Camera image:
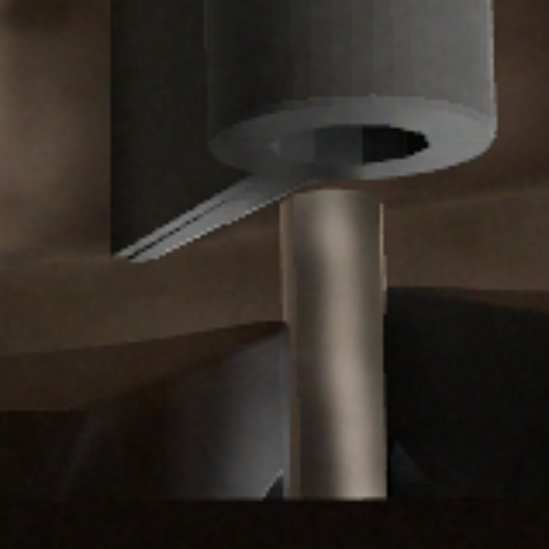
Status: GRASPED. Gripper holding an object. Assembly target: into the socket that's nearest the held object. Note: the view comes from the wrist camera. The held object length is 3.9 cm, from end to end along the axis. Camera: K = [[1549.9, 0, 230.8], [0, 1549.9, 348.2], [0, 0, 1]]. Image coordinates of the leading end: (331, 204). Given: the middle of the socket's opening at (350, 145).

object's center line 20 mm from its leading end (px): (338, 457)
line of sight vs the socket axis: 75 degrees
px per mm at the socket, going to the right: 13.8
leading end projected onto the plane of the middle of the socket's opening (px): (330, 175)
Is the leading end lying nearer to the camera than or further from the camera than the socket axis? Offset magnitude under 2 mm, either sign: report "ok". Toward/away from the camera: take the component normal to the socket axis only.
further
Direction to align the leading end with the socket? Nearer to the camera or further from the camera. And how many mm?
nearer, 8.6 mm
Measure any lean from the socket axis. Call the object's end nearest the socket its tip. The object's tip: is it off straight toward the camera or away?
Away, by 5°.
